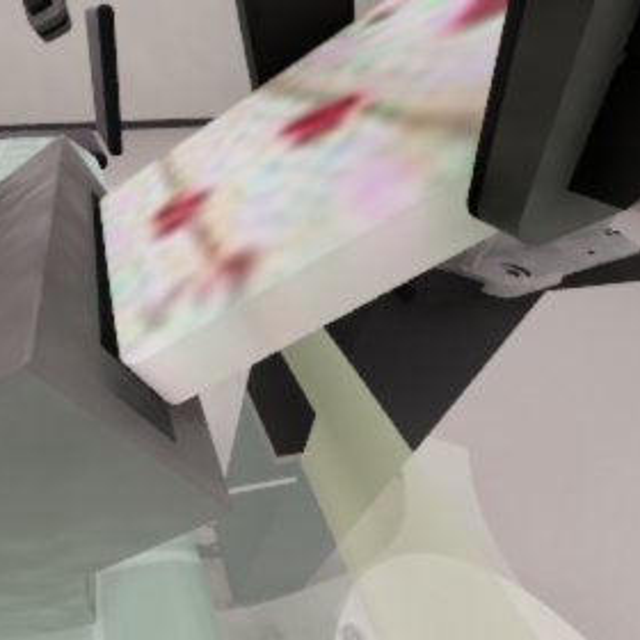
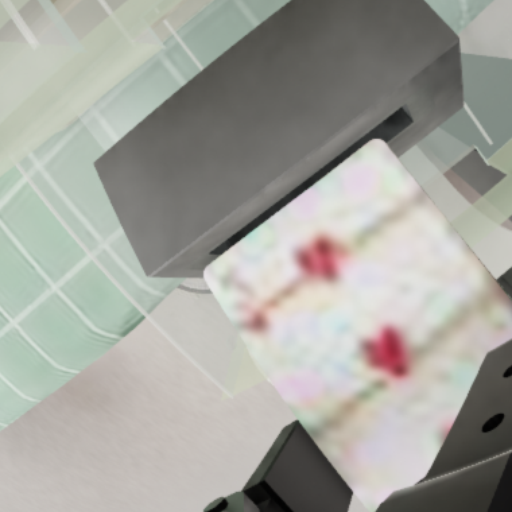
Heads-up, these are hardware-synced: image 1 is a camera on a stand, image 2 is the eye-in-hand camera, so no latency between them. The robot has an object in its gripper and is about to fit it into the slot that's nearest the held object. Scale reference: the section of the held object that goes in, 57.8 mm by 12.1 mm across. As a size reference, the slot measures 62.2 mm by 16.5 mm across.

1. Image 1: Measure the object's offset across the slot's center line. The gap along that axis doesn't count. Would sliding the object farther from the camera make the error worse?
No
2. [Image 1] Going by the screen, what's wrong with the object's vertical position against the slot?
It's low
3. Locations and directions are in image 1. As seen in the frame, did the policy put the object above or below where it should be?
Below
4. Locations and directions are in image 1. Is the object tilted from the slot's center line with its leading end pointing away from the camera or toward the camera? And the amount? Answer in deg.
1.2 degrees toward
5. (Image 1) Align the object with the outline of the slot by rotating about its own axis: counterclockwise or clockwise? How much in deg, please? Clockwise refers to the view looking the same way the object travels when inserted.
1.2 degrees clockwise
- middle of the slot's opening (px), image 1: (118, 270)
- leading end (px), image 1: (123, 281)
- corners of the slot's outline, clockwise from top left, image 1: (91, 188), (127, 235), (162, 400), (100, 345)
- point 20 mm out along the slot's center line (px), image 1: (198, 219)
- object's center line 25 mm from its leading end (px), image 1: (234, 211)
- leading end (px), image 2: (291, 208)
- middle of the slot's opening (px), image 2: (313, 187)
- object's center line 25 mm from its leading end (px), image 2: (348, 288)
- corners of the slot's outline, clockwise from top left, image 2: (207, 253), (406, 103), (413, 121), (235, 256)
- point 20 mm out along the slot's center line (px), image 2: (358, 250)
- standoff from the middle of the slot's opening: 1.4 mm
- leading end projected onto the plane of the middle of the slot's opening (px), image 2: (288, 203)
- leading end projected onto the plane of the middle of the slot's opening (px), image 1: (117, 285)
